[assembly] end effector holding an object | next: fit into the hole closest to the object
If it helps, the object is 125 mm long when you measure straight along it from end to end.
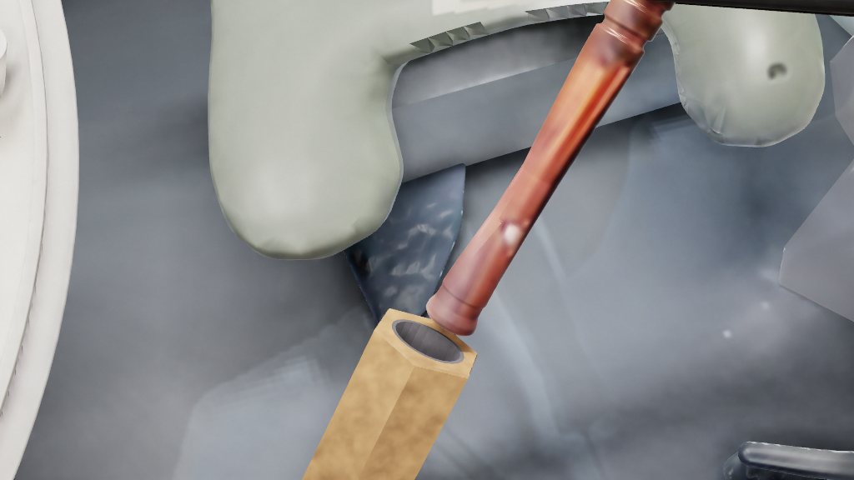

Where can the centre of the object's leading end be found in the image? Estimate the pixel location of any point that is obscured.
(447, 323)
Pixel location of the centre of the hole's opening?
(428, 340)
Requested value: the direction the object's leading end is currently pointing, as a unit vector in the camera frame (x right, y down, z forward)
[-0.46, 0.80, 0.39]
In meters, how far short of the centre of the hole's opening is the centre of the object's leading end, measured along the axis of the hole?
0.004 m
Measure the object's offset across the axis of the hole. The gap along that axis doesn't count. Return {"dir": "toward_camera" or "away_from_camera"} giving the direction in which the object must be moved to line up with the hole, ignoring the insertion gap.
{"dir": "toward_camera"}
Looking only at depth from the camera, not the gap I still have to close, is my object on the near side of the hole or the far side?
It's on the far side.
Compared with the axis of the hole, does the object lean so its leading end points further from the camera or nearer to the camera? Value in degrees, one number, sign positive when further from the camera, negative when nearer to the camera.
4
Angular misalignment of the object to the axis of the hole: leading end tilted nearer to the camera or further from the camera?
further
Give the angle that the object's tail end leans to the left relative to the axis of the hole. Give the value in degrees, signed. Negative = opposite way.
-4
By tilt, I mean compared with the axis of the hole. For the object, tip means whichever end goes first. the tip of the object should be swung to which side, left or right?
right
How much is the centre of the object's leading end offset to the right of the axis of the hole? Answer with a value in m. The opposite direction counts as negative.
0.002
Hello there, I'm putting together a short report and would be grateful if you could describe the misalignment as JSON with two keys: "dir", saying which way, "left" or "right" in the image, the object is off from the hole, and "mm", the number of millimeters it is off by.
{"dir": "right", "mm": 2}
